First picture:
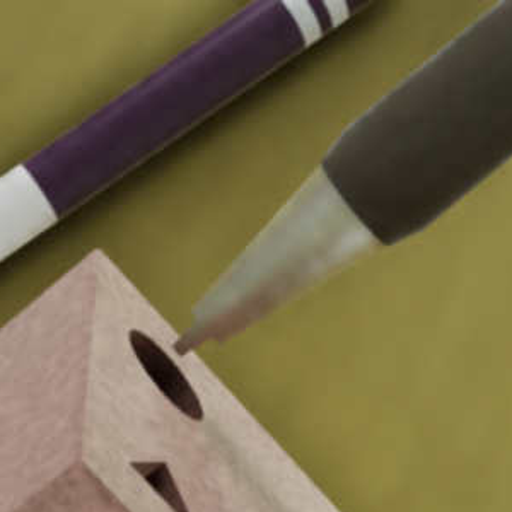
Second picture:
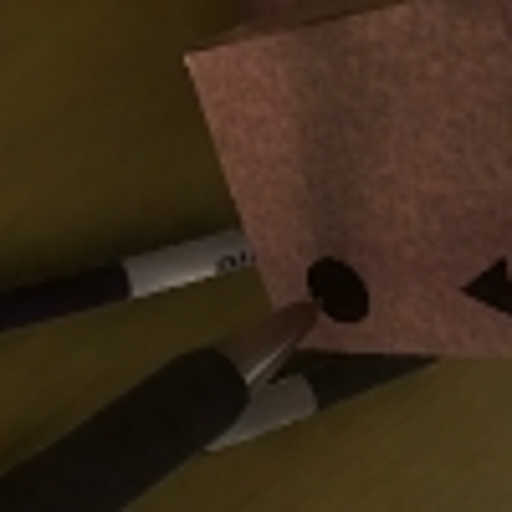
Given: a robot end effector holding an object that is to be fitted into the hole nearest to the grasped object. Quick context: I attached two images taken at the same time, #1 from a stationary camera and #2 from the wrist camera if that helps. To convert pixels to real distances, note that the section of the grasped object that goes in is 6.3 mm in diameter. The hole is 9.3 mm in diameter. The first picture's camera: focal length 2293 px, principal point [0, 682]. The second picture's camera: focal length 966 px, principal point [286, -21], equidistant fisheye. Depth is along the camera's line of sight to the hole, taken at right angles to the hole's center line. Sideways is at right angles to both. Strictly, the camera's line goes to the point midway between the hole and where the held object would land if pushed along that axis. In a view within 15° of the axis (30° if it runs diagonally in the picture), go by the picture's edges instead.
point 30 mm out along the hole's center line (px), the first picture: [463, 135]
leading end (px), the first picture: [177, 350]
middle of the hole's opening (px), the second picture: [337, 291]
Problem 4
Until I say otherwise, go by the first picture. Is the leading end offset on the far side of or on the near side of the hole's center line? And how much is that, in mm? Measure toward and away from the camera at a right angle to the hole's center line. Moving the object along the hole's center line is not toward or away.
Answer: far side, 1.6 mm
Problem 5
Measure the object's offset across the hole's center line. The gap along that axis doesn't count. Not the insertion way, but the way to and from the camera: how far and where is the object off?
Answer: 1.6 mm too far from the camera
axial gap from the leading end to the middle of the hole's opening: 1.6 mm
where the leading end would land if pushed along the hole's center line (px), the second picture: [328, 294]
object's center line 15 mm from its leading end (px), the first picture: [319, 232]
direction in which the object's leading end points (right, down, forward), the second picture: [0.62, -0.25, 0.75]
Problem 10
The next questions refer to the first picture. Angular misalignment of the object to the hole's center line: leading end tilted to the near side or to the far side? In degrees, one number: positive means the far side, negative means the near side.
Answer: -0.5
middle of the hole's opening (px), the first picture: [166, 375]
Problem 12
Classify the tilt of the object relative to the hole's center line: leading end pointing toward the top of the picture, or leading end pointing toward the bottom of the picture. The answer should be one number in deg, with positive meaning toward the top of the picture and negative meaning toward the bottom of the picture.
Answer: -0.9
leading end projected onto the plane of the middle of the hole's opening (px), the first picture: [162, 362]
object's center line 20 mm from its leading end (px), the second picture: [210, 387]
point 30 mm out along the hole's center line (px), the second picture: [167, 423]
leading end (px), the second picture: [320, 300]
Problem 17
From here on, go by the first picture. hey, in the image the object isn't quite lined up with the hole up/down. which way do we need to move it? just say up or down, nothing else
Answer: down
